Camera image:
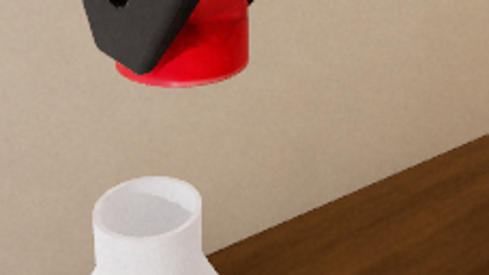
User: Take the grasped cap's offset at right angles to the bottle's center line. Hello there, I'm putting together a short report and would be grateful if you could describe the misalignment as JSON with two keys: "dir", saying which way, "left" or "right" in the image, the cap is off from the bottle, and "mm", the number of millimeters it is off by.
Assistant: {"dir": "right", "mm": 9.0}
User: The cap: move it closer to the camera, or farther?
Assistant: Closer
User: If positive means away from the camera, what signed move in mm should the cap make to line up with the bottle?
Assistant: -11.3 mm
